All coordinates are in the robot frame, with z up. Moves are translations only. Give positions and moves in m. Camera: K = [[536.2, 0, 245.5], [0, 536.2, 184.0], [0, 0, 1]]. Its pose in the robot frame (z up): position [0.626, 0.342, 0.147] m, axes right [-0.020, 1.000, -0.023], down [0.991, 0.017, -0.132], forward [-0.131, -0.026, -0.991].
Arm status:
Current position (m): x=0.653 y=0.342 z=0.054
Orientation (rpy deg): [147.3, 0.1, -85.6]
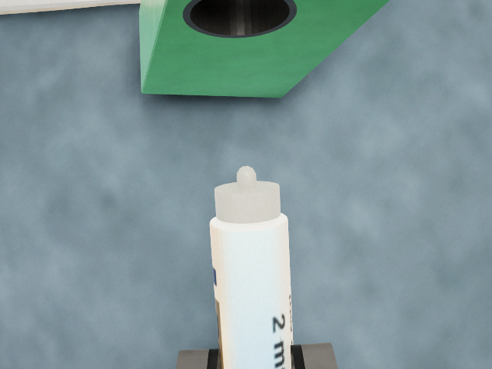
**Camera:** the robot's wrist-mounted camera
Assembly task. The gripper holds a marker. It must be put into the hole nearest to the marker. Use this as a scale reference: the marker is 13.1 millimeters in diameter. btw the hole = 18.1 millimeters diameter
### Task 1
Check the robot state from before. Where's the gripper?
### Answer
x=0.653 y=0.342 z=0.054
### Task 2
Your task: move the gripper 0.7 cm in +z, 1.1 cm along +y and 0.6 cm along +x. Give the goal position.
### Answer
x=0.659 y=0.353 z=0.061
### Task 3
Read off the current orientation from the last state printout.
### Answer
[147.3, 0.1, -85.6]
